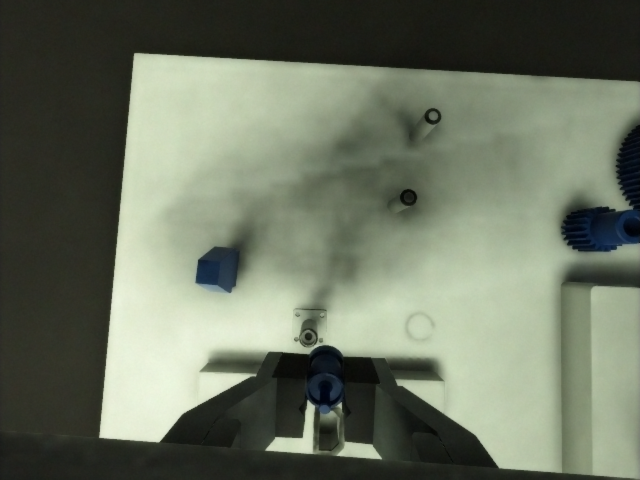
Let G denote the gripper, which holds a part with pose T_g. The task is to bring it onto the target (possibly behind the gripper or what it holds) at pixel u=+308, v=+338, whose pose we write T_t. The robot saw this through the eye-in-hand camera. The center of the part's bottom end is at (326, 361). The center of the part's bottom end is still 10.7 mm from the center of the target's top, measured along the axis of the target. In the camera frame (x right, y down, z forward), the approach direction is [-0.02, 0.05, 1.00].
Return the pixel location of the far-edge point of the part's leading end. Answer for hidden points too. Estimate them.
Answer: (326, 379)
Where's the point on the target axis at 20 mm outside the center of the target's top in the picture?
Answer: (306, 359)
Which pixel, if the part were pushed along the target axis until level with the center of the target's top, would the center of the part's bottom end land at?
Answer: (324, 350)
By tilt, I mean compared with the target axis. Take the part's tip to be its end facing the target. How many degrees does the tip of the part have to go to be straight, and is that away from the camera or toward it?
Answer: 9°, away from the camera
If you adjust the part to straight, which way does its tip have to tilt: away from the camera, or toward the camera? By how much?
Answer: Away from the camera, 9 degrees
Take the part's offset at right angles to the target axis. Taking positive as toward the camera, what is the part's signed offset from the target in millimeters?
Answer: -5.2 mm
